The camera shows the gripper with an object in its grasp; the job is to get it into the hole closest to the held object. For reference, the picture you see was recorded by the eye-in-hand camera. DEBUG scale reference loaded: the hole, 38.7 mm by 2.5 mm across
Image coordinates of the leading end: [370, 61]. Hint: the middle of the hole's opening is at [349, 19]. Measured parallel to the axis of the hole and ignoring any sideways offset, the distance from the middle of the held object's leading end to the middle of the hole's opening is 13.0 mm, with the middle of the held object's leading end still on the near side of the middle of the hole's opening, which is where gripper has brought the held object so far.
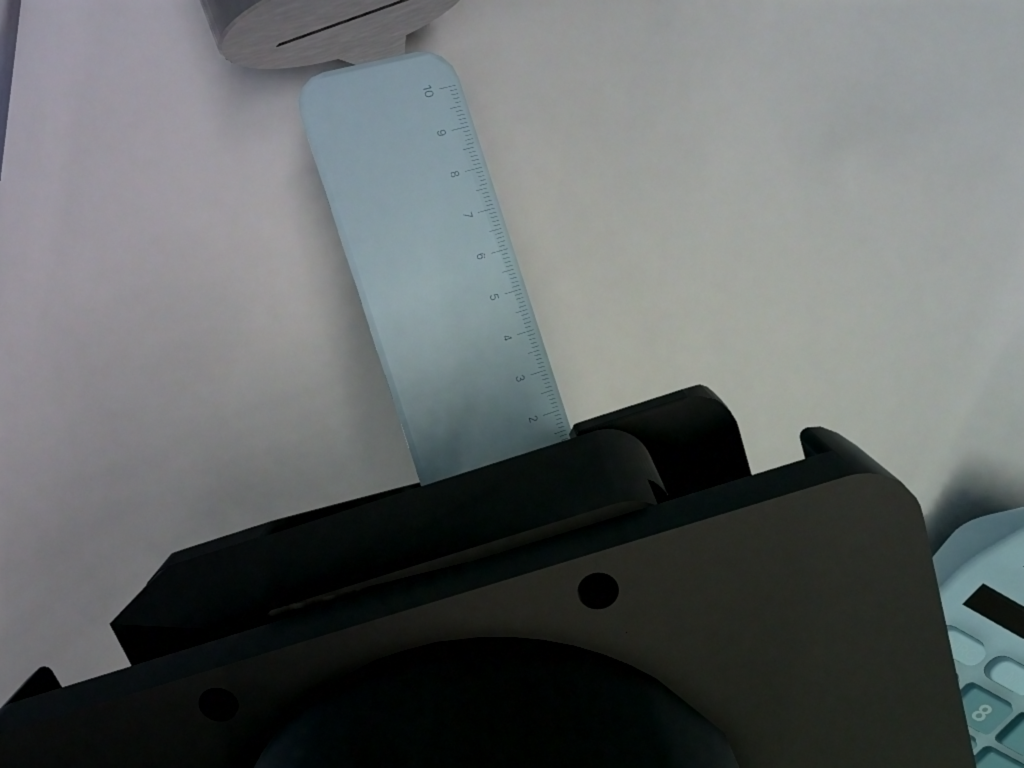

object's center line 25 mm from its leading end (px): [404, 165]
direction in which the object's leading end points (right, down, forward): [-0.31, -0.95, -0.03]
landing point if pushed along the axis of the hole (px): [350, 3]
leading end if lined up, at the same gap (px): [368, 74]
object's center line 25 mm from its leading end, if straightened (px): [406, 168]

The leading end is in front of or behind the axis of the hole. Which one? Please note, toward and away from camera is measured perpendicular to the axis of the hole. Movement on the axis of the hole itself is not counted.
in front

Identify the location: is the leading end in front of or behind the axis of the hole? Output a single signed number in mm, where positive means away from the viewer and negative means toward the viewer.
-11.2

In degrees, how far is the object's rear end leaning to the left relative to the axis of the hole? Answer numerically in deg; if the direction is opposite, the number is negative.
1

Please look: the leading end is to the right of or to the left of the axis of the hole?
right

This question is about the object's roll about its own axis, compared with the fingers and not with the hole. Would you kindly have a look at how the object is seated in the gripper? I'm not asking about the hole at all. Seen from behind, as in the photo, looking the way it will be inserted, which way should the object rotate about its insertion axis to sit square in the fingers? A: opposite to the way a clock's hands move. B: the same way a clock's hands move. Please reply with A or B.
A

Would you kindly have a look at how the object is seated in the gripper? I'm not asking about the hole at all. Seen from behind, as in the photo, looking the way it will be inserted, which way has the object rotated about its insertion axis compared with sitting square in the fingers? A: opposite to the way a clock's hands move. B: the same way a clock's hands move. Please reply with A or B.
B

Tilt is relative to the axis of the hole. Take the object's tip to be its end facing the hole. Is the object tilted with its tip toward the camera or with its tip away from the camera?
It's tilted 9° with its tip away from the camera.

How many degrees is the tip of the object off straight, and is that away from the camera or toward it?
9°, away from the camera

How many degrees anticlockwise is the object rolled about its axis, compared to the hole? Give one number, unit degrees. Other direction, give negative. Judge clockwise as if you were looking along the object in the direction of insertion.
-17
